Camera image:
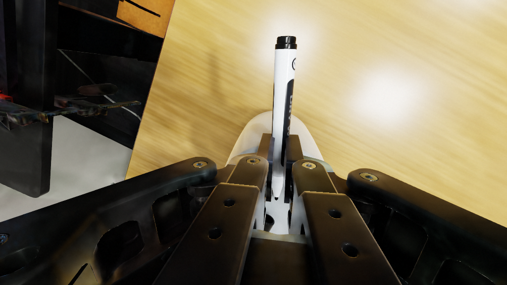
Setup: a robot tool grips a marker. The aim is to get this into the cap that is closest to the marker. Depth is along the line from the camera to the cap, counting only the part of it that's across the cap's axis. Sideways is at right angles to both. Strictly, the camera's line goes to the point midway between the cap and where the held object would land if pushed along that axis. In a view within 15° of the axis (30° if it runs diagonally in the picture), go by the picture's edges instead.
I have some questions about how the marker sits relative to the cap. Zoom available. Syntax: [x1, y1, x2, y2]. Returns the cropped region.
[240, 150, 340, 250]
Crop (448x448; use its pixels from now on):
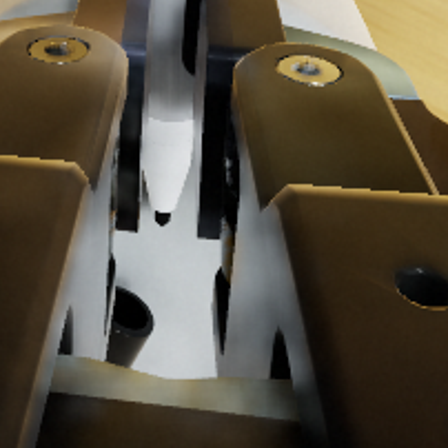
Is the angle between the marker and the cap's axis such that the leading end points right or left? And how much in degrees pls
20° right
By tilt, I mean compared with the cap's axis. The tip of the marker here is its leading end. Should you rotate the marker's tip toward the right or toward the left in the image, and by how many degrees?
Toward the left, 20°
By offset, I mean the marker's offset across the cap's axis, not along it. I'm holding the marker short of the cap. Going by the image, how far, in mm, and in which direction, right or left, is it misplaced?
1.2 mm, left
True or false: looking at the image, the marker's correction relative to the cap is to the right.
True
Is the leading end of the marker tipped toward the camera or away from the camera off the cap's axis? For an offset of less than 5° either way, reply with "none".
away
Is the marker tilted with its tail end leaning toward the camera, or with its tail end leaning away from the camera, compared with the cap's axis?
toward
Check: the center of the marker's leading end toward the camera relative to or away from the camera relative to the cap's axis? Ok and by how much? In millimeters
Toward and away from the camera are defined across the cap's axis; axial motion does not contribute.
3.4 mm away
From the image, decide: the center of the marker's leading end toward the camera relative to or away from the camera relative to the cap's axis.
away
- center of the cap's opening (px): [125, 309]
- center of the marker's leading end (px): [161, 227]
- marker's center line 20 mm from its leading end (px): [168, 110]
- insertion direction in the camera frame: [-0.39, 0.86, 0.32]
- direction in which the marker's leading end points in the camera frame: [0.00, 0.92, 0.38]
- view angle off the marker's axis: 51°
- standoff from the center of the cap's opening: 13.1 mm
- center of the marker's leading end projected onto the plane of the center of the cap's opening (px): [124, 293]
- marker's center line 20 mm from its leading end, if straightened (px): [222, 118]
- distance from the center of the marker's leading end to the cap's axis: 3.6 mm
